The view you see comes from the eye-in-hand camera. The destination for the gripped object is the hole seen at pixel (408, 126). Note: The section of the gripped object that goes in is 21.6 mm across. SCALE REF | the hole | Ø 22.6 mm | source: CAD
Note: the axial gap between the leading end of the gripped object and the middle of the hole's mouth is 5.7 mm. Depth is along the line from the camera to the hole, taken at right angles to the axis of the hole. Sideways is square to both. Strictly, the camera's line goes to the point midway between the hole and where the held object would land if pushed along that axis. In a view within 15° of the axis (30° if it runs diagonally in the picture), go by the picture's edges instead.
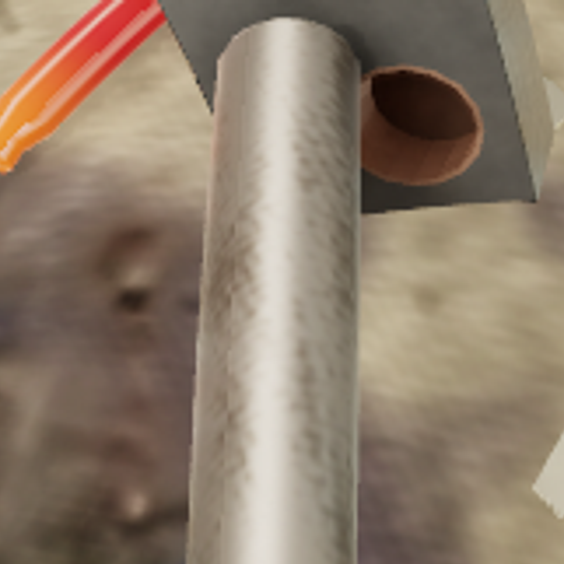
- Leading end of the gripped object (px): [289, 58]
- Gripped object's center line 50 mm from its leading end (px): [280, 276]
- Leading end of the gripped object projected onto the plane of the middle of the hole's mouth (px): [298, 50]
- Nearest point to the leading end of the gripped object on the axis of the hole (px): [402, 136]
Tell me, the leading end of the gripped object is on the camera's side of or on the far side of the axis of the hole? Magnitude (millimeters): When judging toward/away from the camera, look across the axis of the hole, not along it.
Camera's side, 1.5 mm
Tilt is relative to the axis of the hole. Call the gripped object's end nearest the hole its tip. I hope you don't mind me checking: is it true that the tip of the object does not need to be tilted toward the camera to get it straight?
Yes
